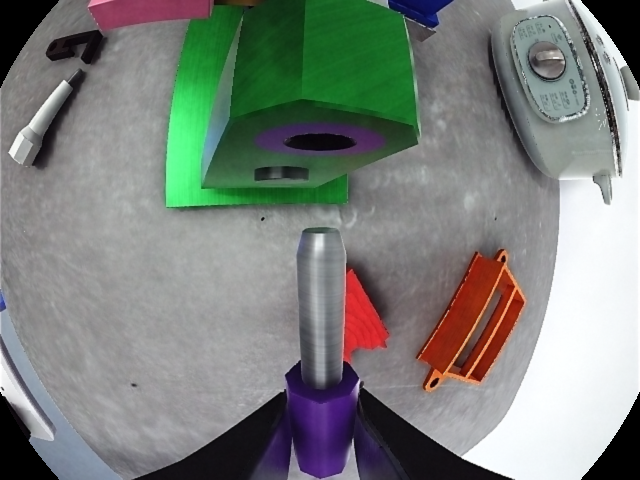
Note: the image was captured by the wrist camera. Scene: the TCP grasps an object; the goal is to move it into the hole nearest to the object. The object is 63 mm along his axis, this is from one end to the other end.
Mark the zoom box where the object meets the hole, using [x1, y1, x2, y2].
[130, 60, 450, 380]
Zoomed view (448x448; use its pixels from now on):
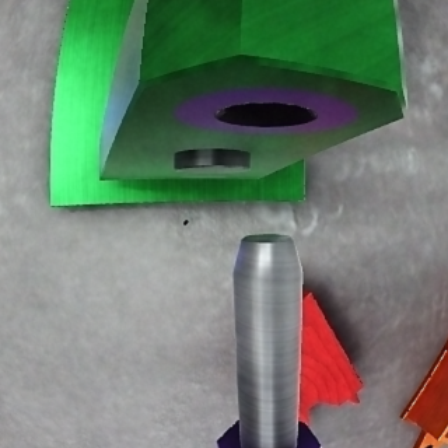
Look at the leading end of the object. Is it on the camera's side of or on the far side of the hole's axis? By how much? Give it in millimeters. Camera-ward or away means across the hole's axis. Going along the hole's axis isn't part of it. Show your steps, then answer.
Leading end at x=267, y=236, hole at x=265, y=115
Gap along the axis ≈ 12.7 mm
Pushed straight in, it lands at x=266, y=124
Its miss has a component of 9.2 px away from the camera
Scale that way ≈ 2.0 px/mm
Offset = 9.2 / 2.0 = 4.6 mm
Final answer: 4.6 mm to the far side
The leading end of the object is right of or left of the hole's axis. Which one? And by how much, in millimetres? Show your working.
Leading end at x=267, y=236, hole at x=265, y=115
Gap along the axis ≈ 12.7 mm
Pushed straight in, it lands at x=266, y=124
Its miss has a component of 0.8 px right
Scale that way ≈ 9.55 px/mm
Offset = 0.8 / 9.55 = 0.1 mm
Final answer: 0.1 mm right
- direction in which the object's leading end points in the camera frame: [-0.01, -0.99, -0.16]
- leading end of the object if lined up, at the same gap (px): x=266, y=242
